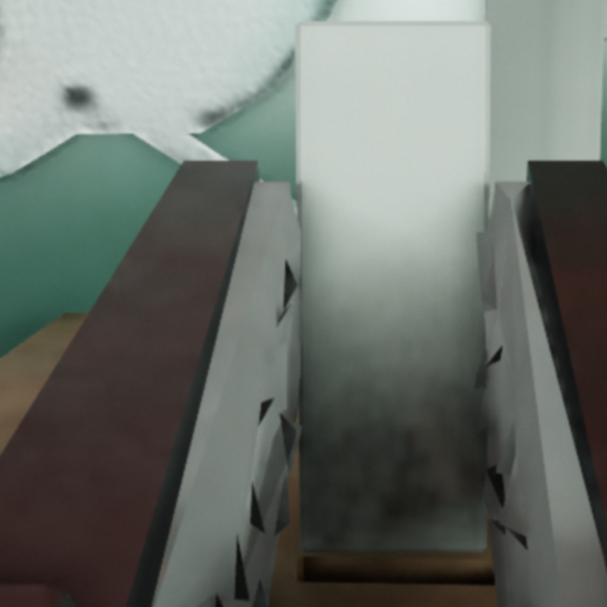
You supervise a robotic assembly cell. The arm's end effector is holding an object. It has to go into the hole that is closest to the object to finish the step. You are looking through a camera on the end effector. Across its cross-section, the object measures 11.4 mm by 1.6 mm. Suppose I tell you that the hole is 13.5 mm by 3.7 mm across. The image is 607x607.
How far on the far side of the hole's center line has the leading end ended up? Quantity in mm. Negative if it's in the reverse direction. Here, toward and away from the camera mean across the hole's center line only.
0.2

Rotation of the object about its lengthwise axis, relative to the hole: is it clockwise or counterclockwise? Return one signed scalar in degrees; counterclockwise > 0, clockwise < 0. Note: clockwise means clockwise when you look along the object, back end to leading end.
1.1

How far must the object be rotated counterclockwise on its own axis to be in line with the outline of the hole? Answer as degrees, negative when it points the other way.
-1.1

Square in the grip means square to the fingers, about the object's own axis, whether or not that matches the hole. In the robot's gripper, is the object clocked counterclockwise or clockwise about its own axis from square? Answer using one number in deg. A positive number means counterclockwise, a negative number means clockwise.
1.5

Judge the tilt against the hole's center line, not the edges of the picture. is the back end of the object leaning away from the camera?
yes

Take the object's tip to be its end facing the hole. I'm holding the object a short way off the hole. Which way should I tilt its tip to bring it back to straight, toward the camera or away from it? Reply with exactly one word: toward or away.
away

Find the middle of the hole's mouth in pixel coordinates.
(404, 570)

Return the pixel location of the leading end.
(393, 548)

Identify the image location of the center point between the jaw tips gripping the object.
(392, 286)

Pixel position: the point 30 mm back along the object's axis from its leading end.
(392, 56)

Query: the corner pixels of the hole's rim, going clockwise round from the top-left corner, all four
(297, 556), (511, 560), (517, 585), (292, 581)

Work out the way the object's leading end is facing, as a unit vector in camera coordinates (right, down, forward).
[0.00, 0.99, 0.11]

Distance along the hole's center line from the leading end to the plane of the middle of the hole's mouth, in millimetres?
1.3 mm

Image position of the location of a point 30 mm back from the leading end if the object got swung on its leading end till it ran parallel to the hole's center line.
(399, 55)

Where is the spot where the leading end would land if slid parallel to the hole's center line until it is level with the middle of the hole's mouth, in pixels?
(393, 569)
